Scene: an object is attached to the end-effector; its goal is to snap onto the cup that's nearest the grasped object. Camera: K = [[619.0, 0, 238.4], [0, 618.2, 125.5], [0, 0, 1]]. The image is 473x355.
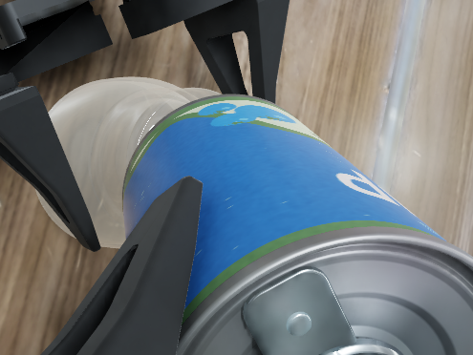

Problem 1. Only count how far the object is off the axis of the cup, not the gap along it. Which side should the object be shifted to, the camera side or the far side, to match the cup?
The far side, 18.4 mm.

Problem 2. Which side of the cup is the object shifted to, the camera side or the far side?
The camera side, 18.4 mm.

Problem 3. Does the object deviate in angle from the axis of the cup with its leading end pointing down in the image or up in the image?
up

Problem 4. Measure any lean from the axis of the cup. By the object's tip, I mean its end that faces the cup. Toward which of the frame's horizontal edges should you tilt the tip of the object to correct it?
Toward the bottom edge

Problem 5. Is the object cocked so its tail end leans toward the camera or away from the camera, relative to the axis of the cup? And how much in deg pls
toward, 16 degrees

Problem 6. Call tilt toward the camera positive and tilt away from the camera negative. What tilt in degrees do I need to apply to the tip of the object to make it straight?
+16°
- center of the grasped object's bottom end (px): (226, 194)
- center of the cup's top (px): (200, 161)
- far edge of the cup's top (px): (262, 164)
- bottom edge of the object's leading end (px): (216, 287)
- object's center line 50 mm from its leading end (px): (267, 271)
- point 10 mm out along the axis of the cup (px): (212, 161)
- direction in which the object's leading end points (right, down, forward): [-0.21, -0.26, 0.94]
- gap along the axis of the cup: 57.5 mm
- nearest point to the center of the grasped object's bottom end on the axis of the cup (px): (277, 160)
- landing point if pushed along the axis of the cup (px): (157, 188)
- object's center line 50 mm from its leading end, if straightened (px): (324, 203)
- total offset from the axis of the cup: 21.6 mm
